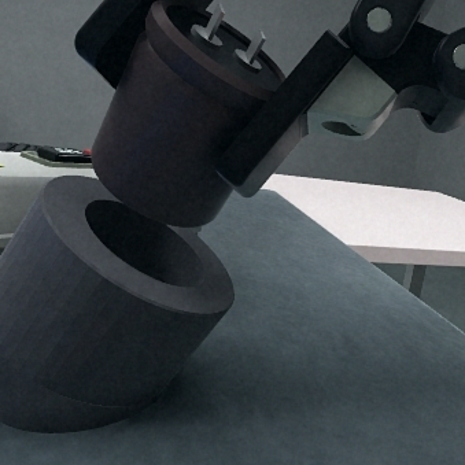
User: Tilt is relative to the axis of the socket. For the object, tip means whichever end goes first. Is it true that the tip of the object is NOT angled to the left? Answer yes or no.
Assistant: yes
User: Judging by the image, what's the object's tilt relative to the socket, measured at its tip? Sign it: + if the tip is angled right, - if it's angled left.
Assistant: 5.2°
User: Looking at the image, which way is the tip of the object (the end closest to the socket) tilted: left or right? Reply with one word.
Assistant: right
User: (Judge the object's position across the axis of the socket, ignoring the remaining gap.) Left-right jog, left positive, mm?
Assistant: -6.6 mm
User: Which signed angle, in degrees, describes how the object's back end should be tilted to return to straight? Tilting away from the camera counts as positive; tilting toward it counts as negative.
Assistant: +11.9°
